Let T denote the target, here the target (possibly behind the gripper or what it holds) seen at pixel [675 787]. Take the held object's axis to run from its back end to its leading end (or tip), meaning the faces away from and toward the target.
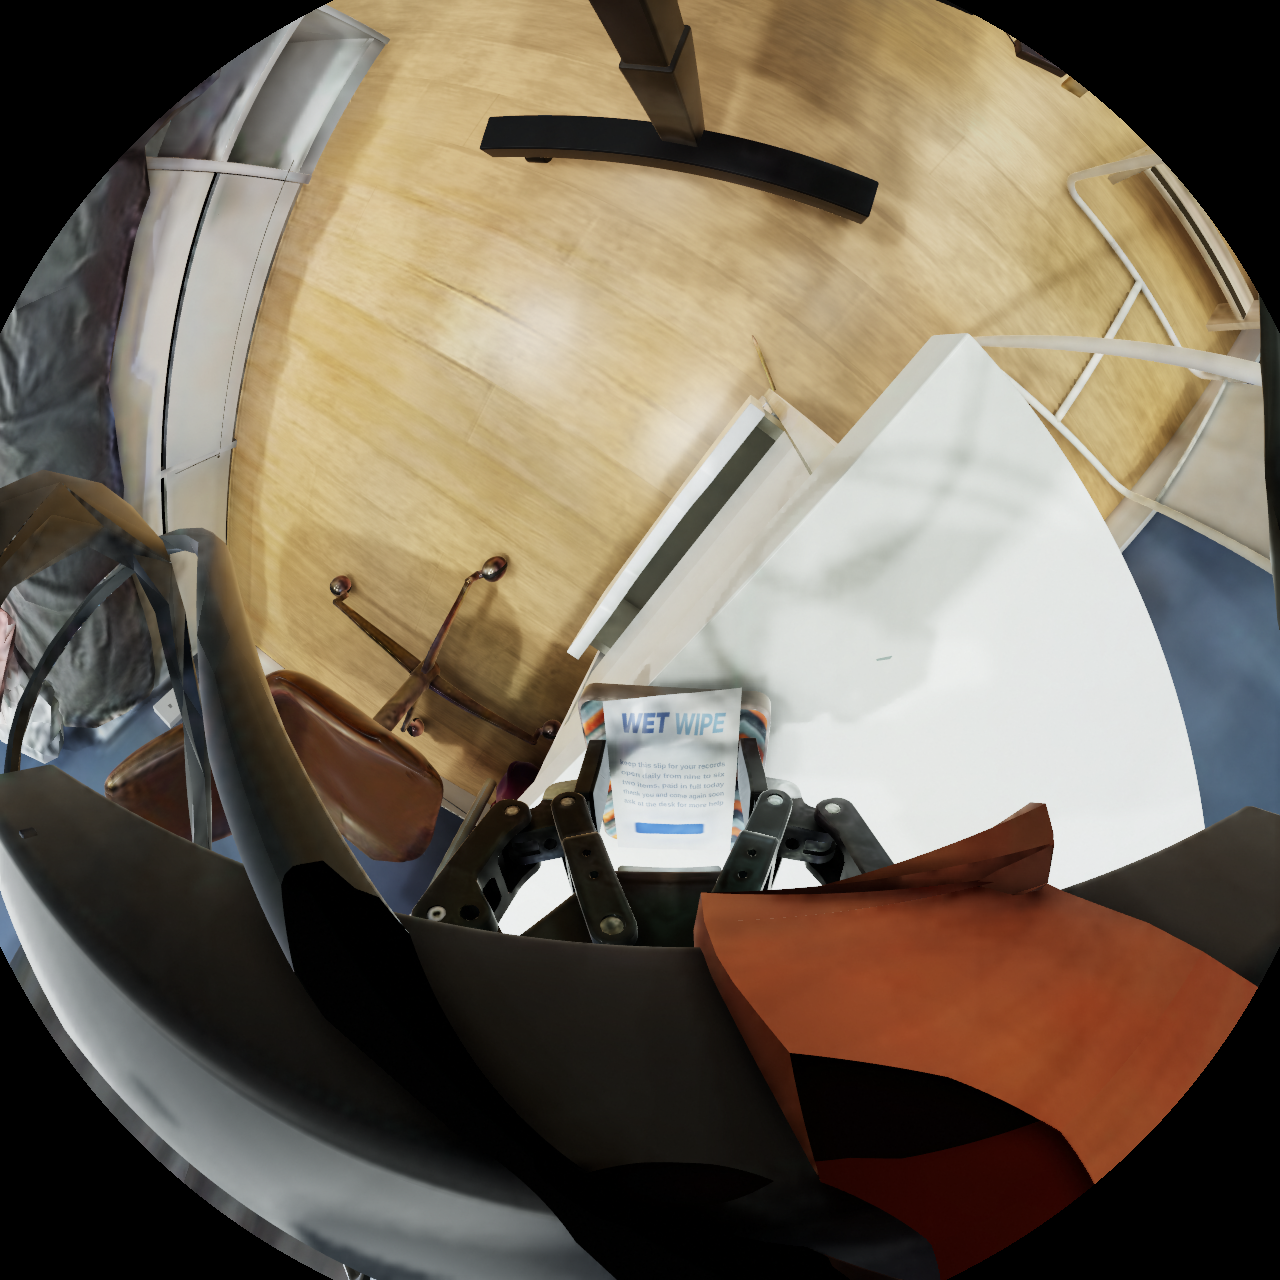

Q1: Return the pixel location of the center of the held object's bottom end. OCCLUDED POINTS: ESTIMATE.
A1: (672, 779)
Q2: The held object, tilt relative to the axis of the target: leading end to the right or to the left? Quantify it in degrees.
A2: 3.7° left
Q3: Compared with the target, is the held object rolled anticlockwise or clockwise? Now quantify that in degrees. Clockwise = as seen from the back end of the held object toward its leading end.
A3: 0.1° clockwise
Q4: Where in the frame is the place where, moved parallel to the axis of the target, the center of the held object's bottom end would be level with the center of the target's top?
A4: (676, 762)
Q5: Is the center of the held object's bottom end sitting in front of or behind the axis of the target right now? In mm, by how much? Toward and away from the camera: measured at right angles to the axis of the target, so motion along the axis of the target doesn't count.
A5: 17 mm in front
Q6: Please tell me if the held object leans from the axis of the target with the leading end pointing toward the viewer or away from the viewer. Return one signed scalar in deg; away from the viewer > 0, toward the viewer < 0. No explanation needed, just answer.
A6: +11.2
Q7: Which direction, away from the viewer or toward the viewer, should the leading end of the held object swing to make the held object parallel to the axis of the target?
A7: Toward
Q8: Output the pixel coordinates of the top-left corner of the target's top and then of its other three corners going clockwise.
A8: (574, 696), (772, 707), (752, 853), (605, 839)
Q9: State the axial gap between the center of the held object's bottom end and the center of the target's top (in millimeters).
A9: 10
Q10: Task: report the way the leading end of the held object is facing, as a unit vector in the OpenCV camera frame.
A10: [0.11, -0.37, 0.92]
